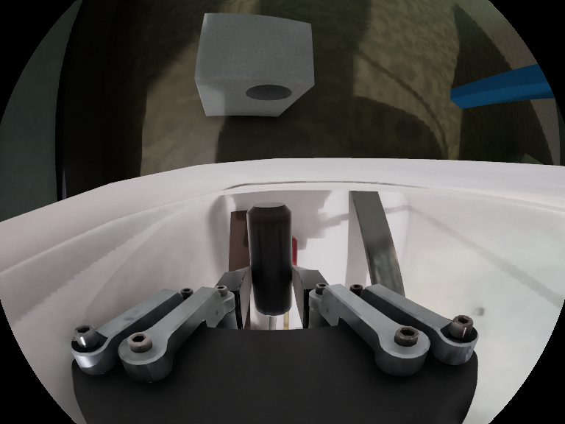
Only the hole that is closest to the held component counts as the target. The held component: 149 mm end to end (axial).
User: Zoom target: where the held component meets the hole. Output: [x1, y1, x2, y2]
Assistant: [120, 10, 460, 350]
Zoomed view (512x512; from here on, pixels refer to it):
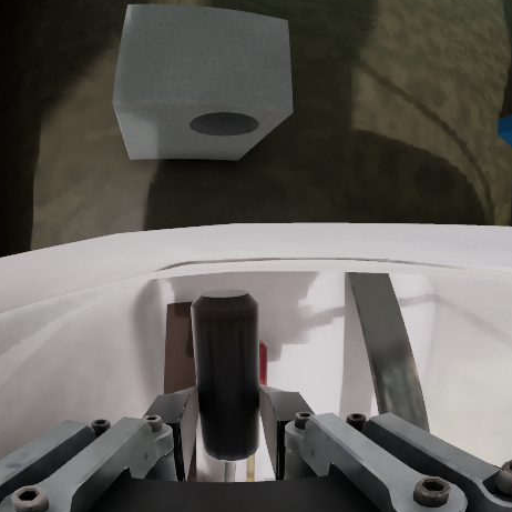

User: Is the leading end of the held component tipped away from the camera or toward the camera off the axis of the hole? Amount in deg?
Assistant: 1° away

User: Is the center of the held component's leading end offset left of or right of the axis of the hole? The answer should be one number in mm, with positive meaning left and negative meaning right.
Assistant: -0.2
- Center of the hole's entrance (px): (224, 125)
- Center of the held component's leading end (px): (224, 292)
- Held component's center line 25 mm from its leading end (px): (226, 351)
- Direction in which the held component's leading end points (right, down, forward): [-0.01, -0.98, -0.20]
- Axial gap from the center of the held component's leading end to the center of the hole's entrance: 68.9 mm
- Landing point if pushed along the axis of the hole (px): (224, 123)
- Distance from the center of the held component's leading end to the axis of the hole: 1.7 mm
